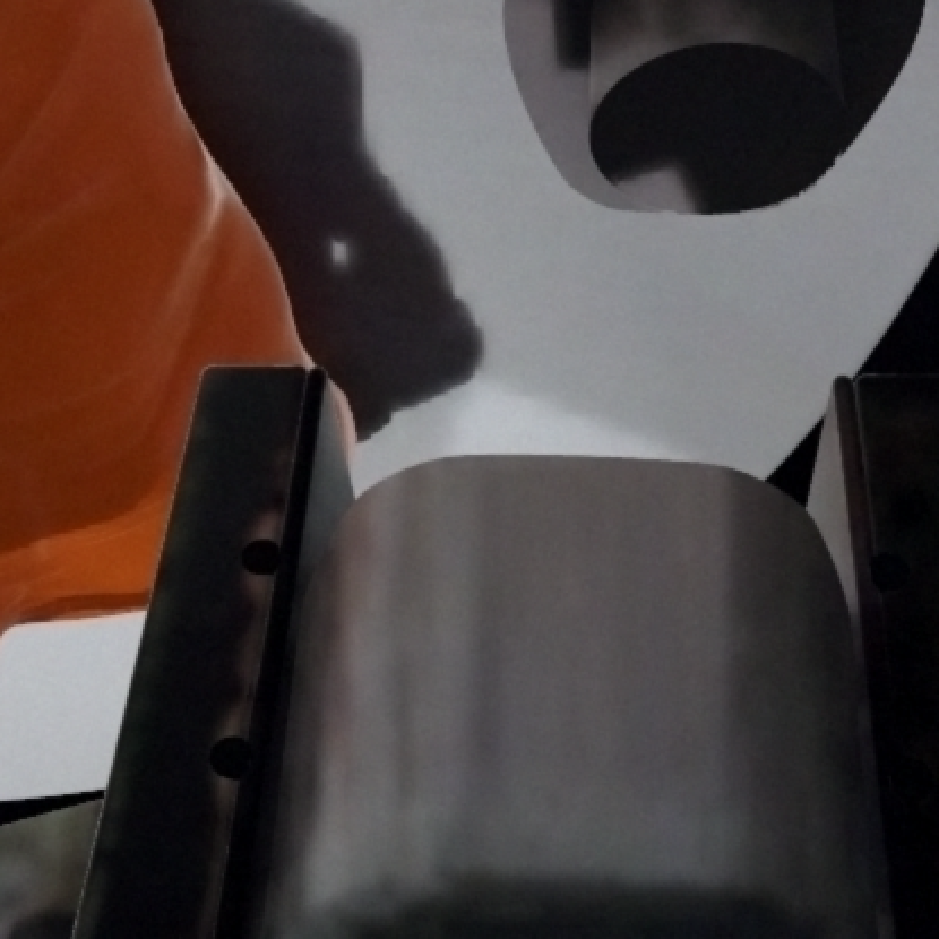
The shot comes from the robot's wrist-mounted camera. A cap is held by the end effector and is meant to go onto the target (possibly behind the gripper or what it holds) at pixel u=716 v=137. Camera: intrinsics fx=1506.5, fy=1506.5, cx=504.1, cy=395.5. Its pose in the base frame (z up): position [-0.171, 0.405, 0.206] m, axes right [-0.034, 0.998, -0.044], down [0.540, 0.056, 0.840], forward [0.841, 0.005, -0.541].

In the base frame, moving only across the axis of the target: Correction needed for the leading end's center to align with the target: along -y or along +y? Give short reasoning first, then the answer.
Move right ≈ 9.5 mm, along [-0.12, 0.99, 0.00]
Move farther from the camera ≈ 0.2 mm, along [0.99, 0.12, 0.00]
y: 9.5 × 0.99 + 0.2 × 0.12 = 9.4 mm
Answer: +y
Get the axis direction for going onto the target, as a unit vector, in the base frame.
[0.00, 0.00, -1.00]
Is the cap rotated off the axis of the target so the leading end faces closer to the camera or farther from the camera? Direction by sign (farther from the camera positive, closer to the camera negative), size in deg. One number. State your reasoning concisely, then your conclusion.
If it were straight, the cap would be seen about 68° from end-on
It's seen about 63° from end-on
Its rear end leans 68 - 63 = 5° closer to the camera, so its leading end points farther from the camera
Answer: 5
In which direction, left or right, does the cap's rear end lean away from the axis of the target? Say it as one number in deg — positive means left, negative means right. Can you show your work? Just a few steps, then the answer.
Leading end at (570, 686)
10 mm back along its center line: (567, 858)
If it were straight, that would be at (567, 864)
The difference has a component of 1.5 px right
At about 18.91 px/mm, that's 1.5 / 18.91 = 0.1 mm
Its rear end leans asin(0.1 / 10) = 1° that way, so its leading end points left
Answer: -1
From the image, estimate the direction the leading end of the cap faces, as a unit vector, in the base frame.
[0.09, 0.00, -1.00]
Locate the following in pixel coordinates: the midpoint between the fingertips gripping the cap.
(576, 461)
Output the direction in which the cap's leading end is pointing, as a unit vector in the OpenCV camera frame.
[0.04, -0.79, 0.61]
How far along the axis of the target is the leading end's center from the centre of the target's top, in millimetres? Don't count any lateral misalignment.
41.5 mm
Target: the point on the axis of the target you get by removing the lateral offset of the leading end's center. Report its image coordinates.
(739, 689)
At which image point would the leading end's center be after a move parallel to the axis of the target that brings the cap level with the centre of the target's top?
(582, 139)
